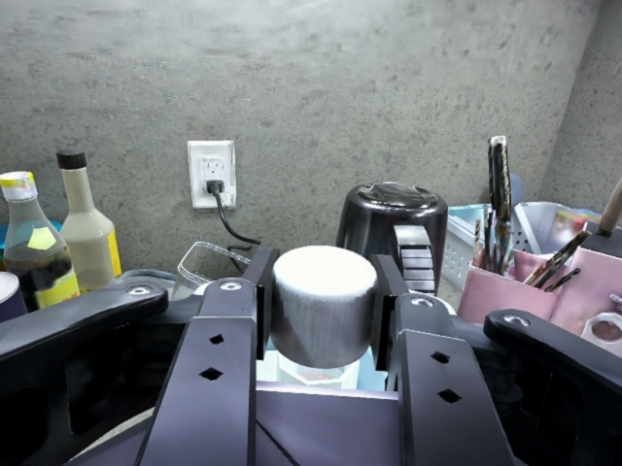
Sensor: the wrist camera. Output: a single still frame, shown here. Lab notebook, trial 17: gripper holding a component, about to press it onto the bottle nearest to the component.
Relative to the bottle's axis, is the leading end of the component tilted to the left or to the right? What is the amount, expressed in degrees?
0°
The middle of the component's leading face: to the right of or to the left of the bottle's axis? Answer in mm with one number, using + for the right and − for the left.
0.3
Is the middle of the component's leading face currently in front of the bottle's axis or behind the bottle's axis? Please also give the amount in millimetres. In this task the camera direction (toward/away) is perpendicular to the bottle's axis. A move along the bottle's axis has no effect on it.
2.6 mm behind
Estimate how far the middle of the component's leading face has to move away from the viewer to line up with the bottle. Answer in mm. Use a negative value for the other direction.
-2.6
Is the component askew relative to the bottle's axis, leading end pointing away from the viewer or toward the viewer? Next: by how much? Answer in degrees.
0°
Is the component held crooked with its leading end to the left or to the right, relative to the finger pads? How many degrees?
0°
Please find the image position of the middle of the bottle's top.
[317, 352]
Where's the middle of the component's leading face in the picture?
[320, 332]
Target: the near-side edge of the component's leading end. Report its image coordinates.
[317, 370]
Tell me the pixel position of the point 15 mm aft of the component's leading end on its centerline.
[323, 293]
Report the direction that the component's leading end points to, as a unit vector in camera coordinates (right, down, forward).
[-0.06, 0.91, 0.42]
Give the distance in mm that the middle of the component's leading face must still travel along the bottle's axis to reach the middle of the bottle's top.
6.0 mm
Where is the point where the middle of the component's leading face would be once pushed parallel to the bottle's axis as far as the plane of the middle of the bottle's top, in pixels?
[318, 347]
